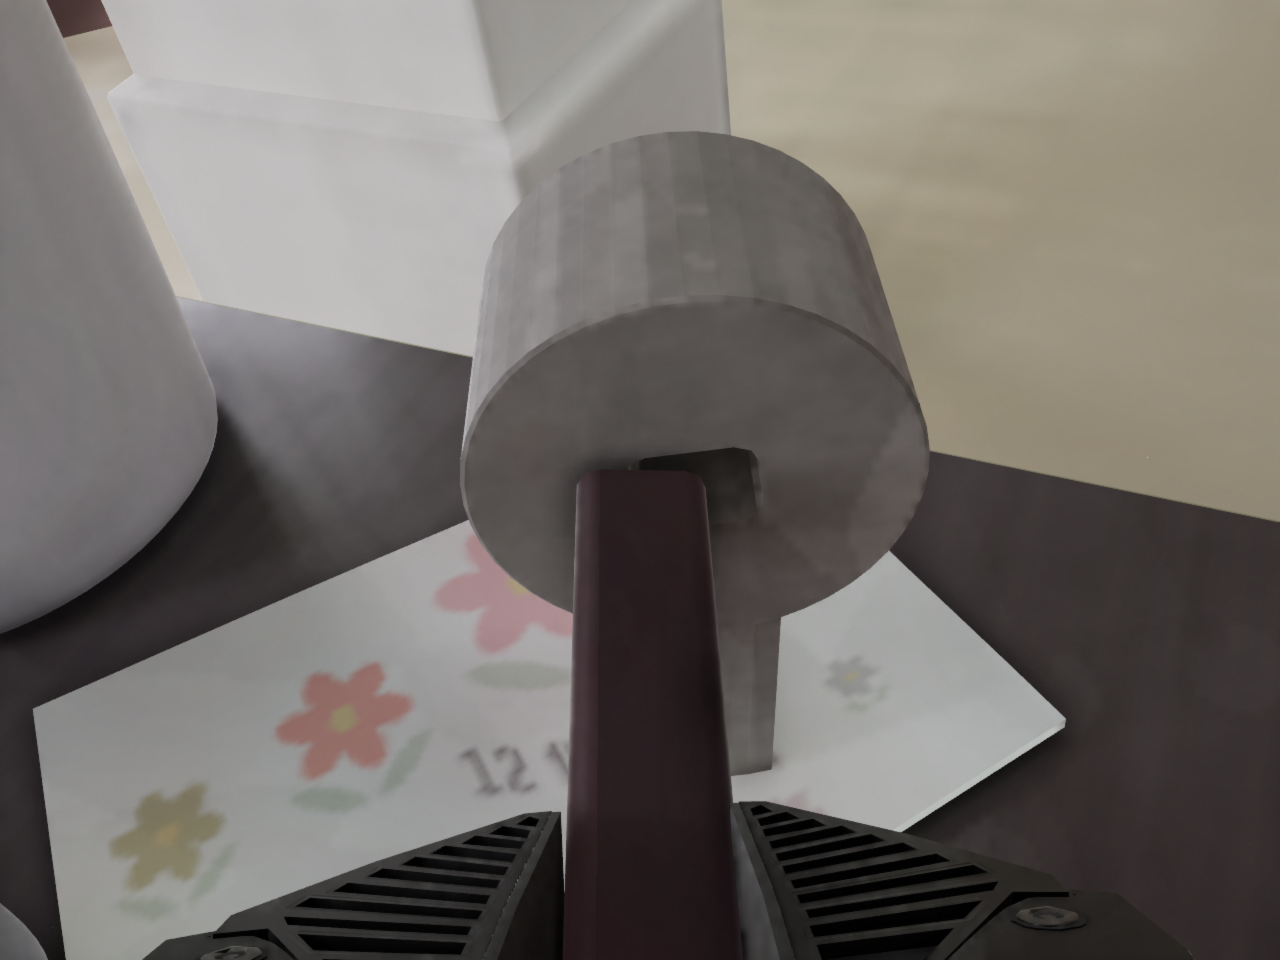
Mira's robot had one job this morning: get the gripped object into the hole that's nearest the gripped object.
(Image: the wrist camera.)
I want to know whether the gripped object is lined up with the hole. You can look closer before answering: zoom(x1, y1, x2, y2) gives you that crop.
zoom(300, 330, 920, 950)
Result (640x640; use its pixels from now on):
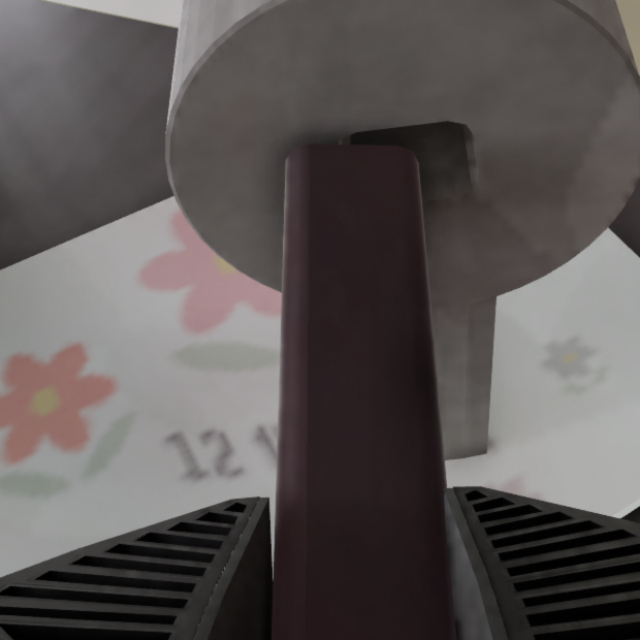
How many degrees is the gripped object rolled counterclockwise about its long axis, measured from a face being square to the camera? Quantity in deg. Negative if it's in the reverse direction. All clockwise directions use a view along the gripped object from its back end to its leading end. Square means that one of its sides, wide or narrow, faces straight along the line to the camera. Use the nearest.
-4
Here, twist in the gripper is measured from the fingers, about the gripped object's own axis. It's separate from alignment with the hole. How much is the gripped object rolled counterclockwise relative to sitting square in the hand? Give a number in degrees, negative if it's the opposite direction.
-5
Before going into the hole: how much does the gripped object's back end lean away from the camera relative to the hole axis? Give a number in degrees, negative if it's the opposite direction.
-1
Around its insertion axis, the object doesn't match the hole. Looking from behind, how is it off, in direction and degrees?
Clockwise by 11°
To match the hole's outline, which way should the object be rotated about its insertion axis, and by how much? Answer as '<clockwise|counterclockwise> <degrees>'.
counterclockwise 11
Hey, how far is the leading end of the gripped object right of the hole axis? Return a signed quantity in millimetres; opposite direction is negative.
-9.1
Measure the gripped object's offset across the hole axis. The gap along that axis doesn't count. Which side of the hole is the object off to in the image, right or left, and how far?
Left, 9.1 mm
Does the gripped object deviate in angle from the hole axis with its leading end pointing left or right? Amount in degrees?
Right, 1°
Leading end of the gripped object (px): [350, 181]
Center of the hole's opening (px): [407, 165]
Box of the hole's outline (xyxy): [335, 121, 478, 207]
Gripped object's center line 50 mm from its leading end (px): [358, 458]
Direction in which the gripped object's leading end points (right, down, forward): [-0.02, -0.69, 0.72]
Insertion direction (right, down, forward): [-0.03, -0.70, 0.72]
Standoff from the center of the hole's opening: 2.5 mm
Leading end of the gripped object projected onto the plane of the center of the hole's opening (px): [350, 170]
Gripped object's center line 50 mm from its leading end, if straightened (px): [362, 461]
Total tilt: 1°
